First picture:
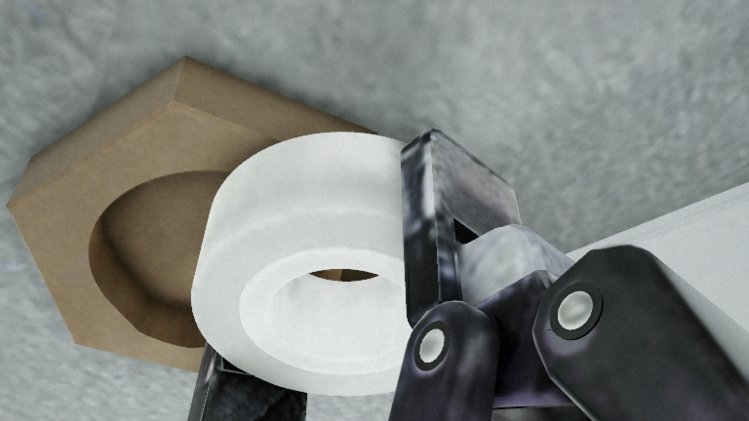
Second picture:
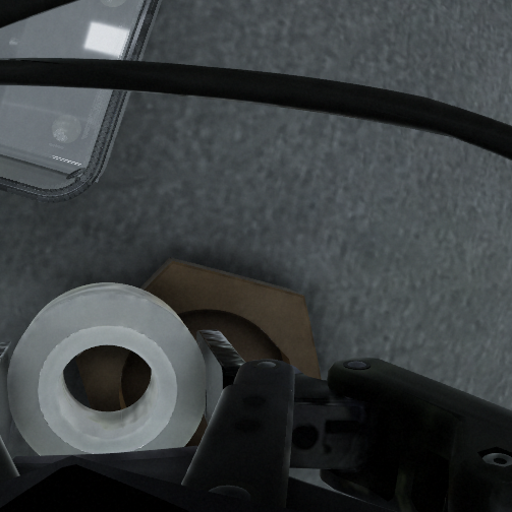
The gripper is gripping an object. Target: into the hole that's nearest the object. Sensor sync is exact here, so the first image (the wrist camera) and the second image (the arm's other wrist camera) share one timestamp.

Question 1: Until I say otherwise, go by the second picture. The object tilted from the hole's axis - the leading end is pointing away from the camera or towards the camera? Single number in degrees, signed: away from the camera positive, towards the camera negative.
-1.4

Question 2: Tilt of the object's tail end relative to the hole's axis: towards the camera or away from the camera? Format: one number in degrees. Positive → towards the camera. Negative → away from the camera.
-1.4

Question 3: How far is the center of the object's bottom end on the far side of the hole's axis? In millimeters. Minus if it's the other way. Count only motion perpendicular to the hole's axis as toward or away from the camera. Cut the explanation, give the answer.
-12

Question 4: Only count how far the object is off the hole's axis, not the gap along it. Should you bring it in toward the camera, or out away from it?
Out away from it

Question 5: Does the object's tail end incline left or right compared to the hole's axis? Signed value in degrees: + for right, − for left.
+4.9
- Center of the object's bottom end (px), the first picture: (342, 241)
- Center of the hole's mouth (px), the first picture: (216, 270)
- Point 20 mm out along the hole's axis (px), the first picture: (206, 343)
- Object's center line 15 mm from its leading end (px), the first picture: (339, 300)
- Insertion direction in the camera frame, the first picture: [-0.08, -0.65, 0.75]
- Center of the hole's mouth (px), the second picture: (207, 392)
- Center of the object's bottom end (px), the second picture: (110, 370)
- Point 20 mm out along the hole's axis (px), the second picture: (215, 415)
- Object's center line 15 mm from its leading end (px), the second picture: (111, 387)
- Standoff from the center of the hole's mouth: 8 mm
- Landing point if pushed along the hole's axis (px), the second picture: (112, 363)
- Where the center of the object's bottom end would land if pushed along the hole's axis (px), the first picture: (340, 213)
